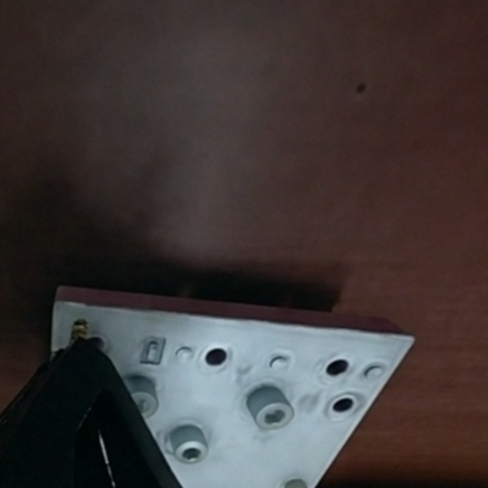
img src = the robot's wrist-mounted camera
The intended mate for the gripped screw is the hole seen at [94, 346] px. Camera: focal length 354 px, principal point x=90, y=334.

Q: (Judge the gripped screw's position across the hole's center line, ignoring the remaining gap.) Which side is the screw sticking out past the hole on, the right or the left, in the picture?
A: left
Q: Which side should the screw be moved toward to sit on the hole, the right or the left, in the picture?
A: right
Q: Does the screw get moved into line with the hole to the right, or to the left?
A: right
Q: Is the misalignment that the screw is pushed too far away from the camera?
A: No
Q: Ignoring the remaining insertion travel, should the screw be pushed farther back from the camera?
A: Yes.
